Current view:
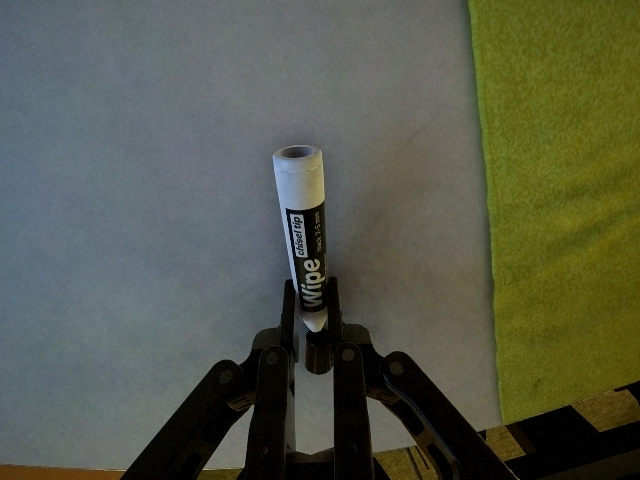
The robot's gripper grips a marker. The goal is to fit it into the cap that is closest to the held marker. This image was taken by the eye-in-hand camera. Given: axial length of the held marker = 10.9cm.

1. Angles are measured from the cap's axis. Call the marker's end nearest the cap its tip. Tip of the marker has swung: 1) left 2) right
2
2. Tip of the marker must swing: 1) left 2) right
1
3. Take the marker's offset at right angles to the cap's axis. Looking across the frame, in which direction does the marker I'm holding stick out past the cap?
To the left.
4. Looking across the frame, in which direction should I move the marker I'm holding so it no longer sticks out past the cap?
To the right.
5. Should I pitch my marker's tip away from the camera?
No.
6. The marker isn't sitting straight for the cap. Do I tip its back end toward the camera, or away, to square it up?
Away
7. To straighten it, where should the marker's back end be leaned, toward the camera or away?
It should be leaned away from the camera.
